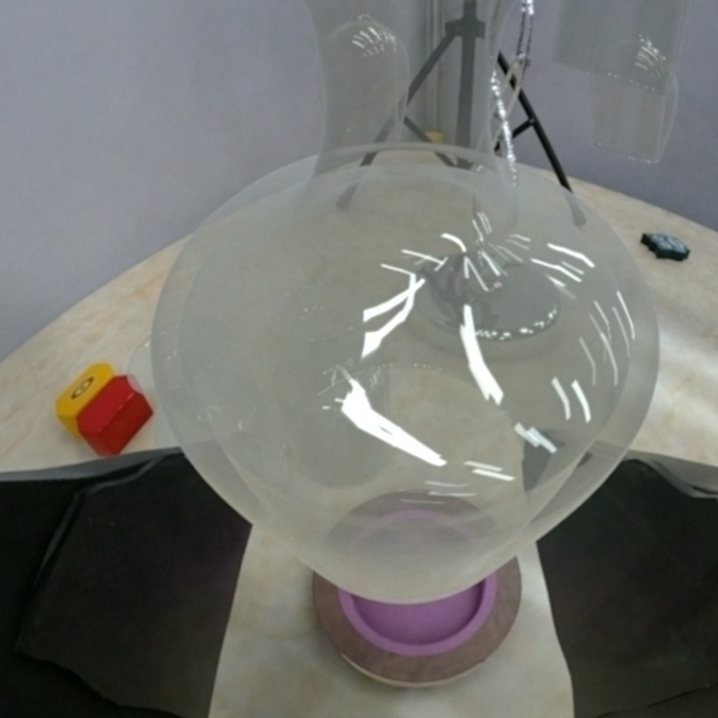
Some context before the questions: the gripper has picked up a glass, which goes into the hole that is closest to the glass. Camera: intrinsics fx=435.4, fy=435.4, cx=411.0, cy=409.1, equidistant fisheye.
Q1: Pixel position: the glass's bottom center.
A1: (404, 471)
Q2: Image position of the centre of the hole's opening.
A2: (417, 578)
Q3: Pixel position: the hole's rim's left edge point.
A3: (348, 576)
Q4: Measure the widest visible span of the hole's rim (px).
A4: 138 px
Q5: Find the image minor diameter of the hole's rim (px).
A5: 126 px
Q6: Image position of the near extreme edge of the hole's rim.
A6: (417, 645)
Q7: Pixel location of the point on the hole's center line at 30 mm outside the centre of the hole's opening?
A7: (417, 556)
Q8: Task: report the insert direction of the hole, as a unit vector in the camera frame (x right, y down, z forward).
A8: [0.00, 0.67, 0.75]
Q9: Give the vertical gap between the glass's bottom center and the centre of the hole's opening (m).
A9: 0.1154 m
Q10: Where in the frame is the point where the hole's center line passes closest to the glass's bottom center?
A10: (421, 436)
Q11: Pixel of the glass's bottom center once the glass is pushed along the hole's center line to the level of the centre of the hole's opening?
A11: (407, 600)
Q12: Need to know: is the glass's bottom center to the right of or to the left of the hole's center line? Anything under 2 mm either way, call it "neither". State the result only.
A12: left
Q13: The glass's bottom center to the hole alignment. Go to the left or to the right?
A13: right
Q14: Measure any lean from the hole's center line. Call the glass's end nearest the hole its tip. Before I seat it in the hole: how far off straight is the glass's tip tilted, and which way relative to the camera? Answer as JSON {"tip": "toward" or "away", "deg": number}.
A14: {"tip": "away", "deg": 13}
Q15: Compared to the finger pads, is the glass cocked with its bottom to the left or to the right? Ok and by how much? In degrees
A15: left, 1°
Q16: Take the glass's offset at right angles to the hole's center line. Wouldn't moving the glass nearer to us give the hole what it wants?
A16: No
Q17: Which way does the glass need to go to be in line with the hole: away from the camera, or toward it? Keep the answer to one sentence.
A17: It needs to go away from the camera.
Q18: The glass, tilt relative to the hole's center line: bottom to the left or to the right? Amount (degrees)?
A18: left, 1°
